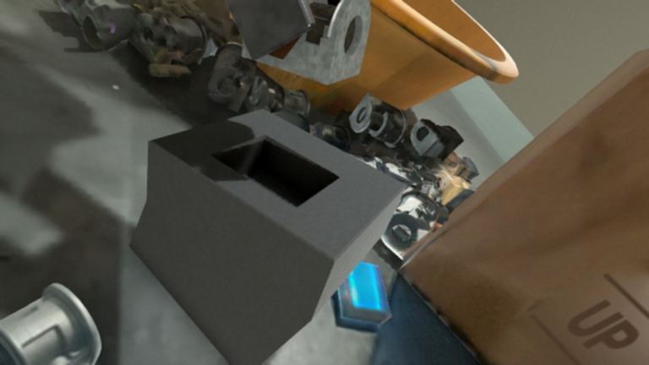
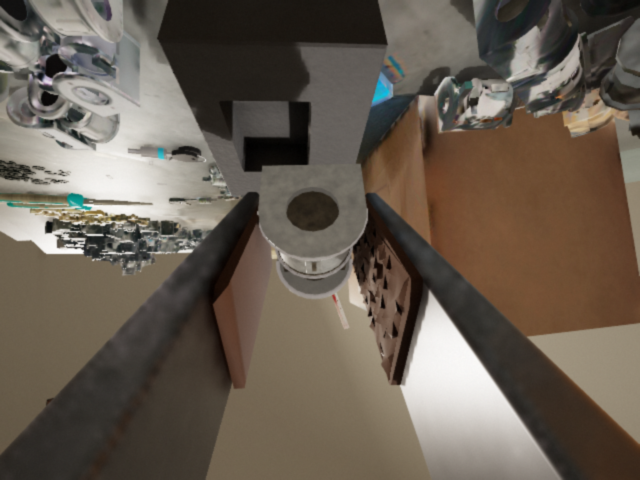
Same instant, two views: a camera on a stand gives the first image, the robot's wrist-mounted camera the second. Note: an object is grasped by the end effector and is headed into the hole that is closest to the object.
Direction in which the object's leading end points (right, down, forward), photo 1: [-0.18, 0.85, 0.50]
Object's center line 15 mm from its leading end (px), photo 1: (308, 24)
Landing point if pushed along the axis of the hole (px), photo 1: (283, 145)
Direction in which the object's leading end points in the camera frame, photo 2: [-0.03, -0.88, 0.47]
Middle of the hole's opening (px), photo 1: (278, 166)
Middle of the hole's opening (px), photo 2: (271, 142)
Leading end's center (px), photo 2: (312, 202)
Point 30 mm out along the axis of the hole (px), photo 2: (270, 203)
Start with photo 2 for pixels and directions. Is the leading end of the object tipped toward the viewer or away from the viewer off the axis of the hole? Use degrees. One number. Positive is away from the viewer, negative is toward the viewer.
5
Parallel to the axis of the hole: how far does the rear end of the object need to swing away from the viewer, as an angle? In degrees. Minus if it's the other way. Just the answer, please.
5
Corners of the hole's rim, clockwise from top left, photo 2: (218, 100), (311, 101), (309, 171), (242, 171)
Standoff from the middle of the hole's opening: 35.6 mm
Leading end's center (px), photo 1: (302, 65)
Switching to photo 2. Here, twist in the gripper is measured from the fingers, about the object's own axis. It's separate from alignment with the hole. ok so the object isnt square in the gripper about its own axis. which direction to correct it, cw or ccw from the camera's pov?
cw
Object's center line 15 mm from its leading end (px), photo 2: (313, 240)
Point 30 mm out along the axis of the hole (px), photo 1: (295, 95)
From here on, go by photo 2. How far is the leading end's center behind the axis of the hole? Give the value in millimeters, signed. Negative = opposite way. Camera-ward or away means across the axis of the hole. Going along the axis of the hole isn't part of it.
-10.2
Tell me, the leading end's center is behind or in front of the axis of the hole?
In front
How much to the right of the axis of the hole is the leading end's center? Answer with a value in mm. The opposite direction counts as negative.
15.5
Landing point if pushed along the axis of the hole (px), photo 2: (309, 125)
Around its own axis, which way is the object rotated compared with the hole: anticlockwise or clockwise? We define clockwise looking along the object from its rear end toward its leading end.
Anticlockwise
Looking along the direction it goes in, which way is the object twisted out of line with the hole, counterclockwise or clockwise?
It's twisted 3° counterclockwise out of line.
